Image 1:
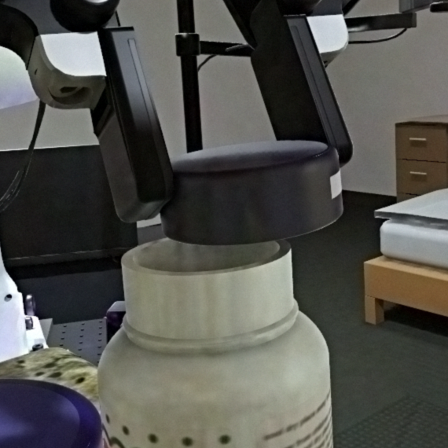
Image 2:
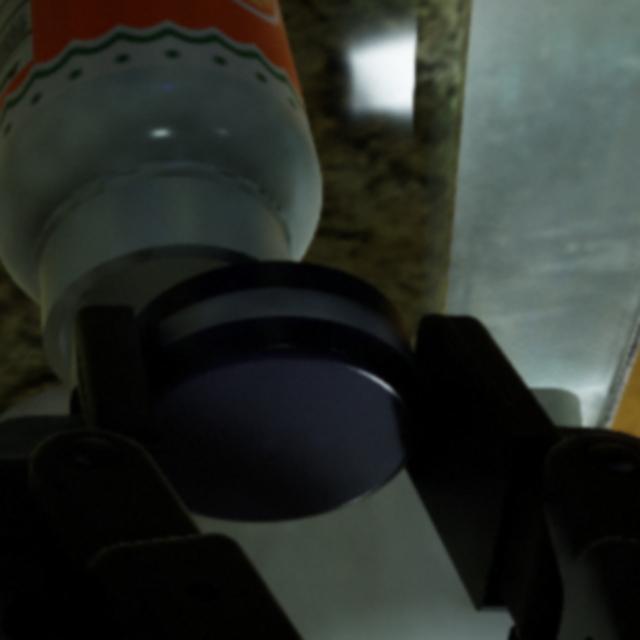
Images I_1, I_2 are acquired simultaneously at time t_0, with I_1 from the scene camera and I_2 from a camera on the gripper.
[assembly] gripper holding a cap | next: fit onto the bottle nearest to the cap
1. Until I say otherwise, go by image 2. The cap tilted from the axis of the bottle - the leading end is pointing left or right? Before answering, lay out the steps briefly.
Leading end at [260, 359]
10 mm back along its center line: [267, 417]
If it were straight, that would be at [271, 417]
The difference has a component of 4.7 px left
At about 7.65 px/mm, that's 4.7 / 7.65 = 0.6 mm
Its rear end leans asin(0.6 / 10) = 3° that way, so its leading end points right
=> Right

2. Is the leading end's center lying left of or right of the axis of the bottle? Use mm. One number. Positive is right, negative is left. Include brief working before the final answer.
Leading end at [260, 359], bottle at [171, 335]
Gap along the axis ≈ 4.9 mm
Pushed straight on, it lands at [255, 332]
Its miss has a component of 83.7 px right
Scale that way ≈ 7.24 px/mm
Offset = 83.7 / 7.24 = 11.6 mm
=> 11.6

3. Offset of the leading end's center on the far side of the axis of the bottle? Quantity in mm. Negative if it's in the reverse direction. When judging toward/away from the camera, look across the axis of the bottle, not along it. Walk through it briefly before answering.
Image 2: leading end at [260, 359], bottle at [171, 335]
Image 1: leading end at [253, 219], bottle at [207, 250]
Let g be the gap along the axis, d the offset away from image 2's camera, and s the offset to the right in image 2
s ≈ 11.6 mm
In image 2 it looks 4.9 mm out along the axis: 0.76 g + 0.64 d - 0.03 s = 4.9
In image 1 it looks 6.0 mm out along the axis: 0.97 g - 0.2 d + 0.15 s = 6.0
Solving: g = 4.9 mm, d = 2.4 mm
=> 2.4
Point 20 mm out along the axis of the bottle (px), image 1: [200, 157]
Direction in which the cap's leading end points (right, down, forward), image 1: [0.10, 0.97, 0.21]
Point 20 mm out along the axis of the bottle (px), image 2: [187, 452]
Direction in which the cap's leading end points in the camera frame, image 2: [0.01, -0.77, 0.64]
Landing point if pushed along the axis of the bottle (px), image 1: [254, 241]

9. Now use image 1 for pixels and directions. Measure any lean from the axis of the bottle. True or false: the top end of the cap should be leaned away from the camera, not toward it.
True

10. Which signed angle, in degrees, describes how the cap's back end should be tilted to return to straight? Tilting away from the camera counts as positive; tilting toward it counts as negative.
+2°
